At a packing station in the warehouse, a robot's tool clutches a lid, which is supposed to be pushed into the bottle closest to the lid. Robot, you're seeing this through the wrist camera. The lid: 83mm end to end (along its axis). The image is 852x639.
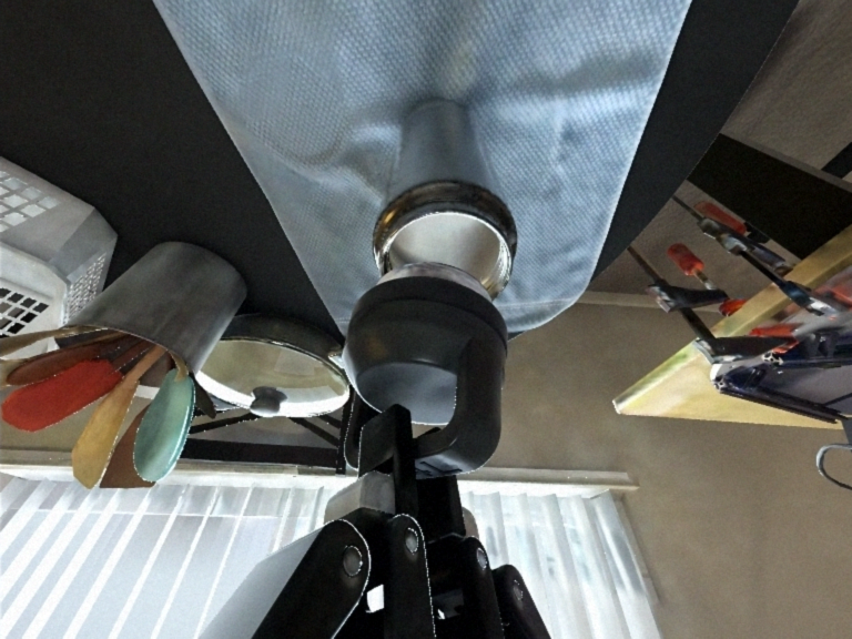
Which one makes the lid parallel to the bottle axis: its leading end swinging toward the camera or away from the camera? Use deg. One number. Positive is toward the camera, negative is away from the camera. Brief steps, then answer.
If it were straight, the lid would be seen about 46° from end-on
It's seen about 46° from end-on
Its rear end leans 46 - 46 = 0°
Answer: 0

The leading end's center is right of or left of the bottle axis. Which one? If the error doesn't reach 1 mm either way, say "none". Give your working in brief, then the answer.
Leading end at (431, 311), bottle at (444, 273)
Gap along the axis ≈ 15.0 mm
Pushed straight in, it lands at (431, 293)
Its miss has a component of 14.1 px left
Scale that way ≈ 1.75 px/mm
Offset = 14.1 / 1.75 = 8.1 mm
Answer: Left

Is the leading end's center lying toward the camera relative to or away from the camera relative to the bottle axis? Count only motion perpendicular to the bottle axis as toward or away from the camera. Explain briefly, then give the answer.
Leading end at (431, 311), bottle at (444, 273)
Gap along the axis ≈ 15.0 mm
Pushed straight in, it lands at (431, 293)
Its miss has a component of 19.2 px away from the camera
Scale that way ≈ 1.33 px/mm
Offset = 19.2 / 1.33 = 14.4 mm
Answer: Away

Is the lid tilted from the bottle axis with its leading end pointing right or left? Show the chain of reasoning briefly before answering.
Leading end at (431, 311)
50 mm back along its center line: (419, 392)
If it were straight, that would be at (431, 393)
The difference has a component of 12.4 px left
At about 2.27 px/mm, that's 12.4 / 2.27 = 5.5 mm
Its rear end leans asin(5.5 / 50) = 6° that way, so its leading end points right
Answer: Right

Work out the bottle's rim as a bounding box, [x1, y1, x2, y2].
[381, 214, 509, 316]

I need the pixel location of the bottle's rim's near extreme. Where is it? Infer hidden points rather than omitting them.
(444, 214)

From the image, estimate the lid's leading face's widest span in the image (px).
122 px

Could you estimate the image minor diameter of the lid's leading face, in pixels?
86 px

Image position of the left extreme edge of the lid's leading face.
(372, 308)

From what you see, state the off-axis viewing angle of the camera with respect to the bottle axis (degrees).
39°

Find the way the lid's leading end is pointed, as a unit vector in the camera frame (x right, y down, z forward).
[0.12, -0.73, 0.67]

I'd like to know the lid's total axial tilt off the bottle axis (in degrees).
6°
